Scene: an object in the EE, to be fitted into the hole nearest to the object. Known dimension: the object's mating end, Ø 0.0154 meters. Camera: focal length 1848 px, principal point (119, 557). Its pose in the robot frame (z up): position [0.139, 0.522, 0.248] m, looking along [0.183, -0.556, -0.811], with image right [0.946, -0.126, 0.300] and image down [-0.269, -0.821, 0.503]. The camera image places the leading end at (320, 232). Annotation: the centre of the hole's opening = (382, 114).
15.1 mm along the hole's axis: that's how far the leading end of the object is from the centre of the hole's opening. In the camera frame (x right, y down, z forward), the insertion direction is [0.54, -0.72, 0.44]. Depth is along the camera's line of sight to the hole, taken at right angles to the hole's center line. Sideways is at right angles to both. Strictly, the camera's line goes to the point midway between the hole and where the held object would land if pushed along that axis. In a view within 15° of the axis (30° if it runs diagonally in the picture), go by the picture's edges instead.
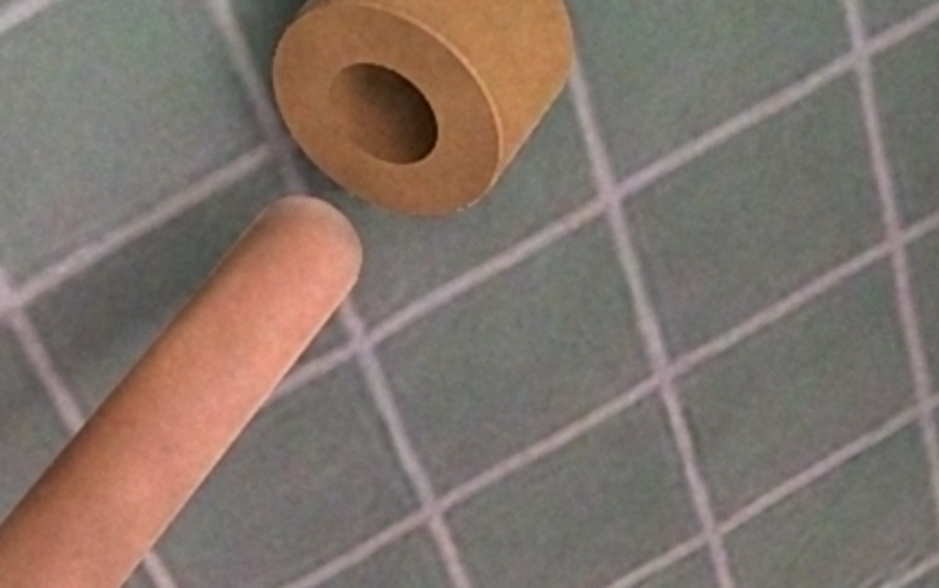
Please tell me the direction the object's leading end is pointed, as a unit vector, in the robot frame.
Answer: [0.77, 0.20, -0.60]

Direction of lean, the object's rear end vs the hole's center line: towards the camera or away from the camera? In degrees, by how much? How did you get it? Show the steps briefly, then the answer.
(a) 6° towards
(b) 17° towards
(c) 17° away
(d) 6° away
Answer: If it were straight, the object would be seen about 53° from end-on
It's seen about 47° from end-on
Its rear end leans 53 - 47 = 6° towards the camera, so its leading end points away from the camera
=> a

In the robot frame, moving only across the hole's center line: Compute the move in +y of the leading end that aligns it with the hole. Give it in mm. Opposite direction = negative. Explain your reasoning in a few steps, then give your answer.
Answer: Move right ≈ -3.1 mm, along [0.58, -0.62, 0.52]
Move away from the camera ≈ -7.9 mm, along [-0.20, -0.73, -0.65]
y: -3.1 × -0.62 + -7.9 × -0.73 = 7.7 mm
=> 7.7

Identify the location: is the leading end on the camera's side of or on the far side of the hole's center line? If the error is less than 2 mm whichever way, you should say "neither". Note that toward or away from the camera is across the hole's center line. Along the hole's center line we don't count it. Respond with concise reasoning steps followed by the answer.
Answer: Leading end at (320, 232), hole at (382, 114)
Gap along the axis ≈ 15.1 mm
Pushed straight in, it lands at (376, 160)
Its miss has a component of 39.9 px away from the camera
Scale that way ≈ 5.06 px/mm
Offset = 39.9 / 5.06 = 7.9 mm
=> far side

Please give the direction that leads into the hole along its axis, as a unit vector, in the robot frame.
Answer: [0.79, 0.28, -0.55]
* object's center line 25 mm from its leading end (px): (227, 349)
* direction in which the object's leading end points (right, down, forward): [0.52, -0.67, 0.52]
